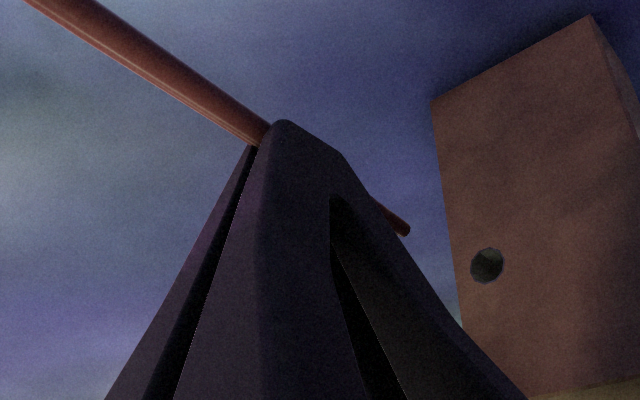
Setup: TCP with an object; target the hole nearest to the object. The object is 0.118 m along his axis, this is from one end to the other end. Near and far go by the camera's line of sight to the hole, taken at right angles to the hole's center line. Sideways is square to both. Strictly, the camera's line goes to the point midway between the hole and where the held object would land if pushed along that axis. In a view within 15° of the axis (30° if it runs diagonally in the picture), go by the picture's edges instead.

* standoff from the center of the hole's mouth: 26 mm
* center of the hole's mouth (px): (487, 265)
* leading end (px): (404, 230)
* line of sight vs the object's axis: 47°
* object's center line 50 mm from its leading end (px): (181, 81)
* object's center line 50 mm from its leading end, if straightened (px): (190, 84)
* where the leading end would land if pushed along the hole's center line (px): (476, 279)
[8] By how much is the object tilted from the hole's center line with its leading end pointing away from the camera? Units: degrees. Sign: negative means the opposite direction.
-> -4
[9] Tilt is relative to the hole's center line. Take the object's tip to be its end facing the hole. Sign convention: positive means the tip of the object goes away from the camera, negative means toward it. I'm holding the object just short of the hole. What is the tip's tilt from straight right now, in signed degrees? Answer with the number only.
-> -4
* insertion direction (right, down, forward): [0.66, 0.42, 0.62]
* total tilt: 4°
